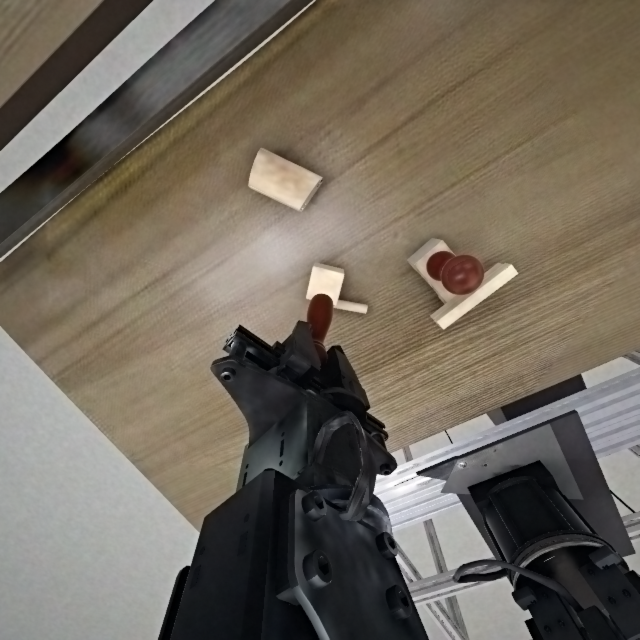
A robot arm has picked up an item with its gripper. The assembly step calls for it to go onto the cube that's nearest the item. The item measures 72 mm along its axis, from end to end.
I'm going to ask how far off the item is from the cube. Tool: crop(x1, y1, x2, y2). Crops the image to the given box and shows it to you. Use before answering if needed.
crop(290, 240, 400, 350)
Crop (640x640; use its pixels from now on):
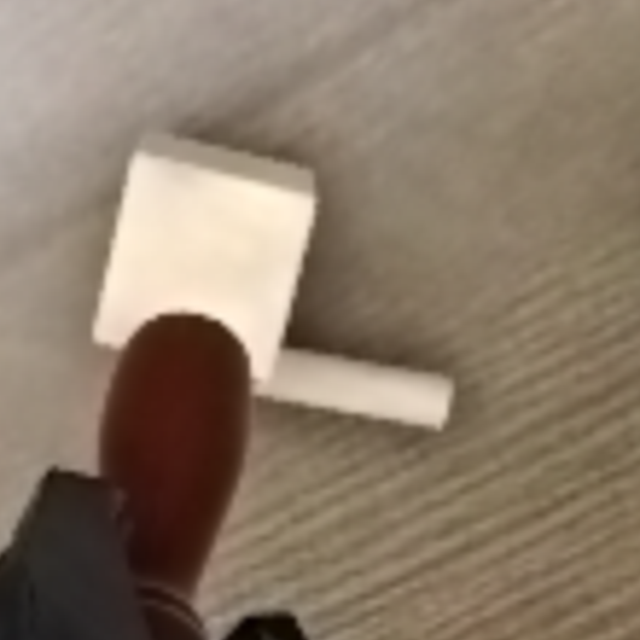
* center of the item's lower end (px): (186, 365)
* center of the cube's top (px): (202, 272)
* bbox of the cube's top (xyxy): [90, 154, 319, 386]
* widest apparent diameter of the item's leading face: 131 px
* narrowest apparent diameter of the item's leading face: 112 px
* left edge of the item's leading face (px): (121, 363)
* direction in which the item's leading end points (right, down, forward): [0.10, -0.56, 0.82]
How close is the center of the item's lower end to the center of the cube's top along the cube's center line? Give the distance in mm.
Unclear from nearly end-on: probably 22 to 50 mm. A side view would settle it.
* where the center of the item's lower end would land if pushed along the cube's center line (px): (198, 300)
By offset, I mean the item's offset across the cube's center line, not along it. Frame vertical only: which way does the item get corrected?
Toward the top
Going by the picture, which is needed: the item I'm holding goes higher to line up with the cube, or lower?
higher
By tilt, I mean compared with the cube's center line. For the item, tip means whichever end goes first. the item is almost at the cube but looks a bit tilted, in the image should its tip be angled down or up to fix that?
its tip should be angled down.
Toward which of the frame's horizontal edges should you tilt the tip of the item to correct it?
Toward the bottom edge
